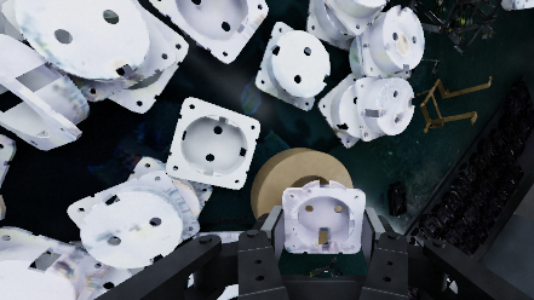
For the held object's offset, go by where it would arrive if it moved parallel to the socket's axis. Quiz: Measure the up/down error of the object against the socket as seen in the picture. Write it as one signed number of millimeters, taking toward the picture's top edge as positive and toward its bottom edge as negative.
+4 mm
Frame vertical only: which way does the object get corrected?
Toward the bottom
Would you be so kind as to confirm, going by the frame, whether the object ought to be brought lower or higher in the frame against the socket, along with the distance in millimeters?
Lower, 4 mm
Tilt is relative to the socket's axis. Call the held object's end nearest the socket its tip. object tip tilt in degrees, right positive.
26.0
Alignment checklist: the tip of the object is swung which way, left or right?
right
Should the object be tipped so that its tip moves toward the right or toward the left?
Its tip should move toward the left.
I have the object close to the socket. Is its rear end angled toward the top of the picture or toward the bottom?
Bottom
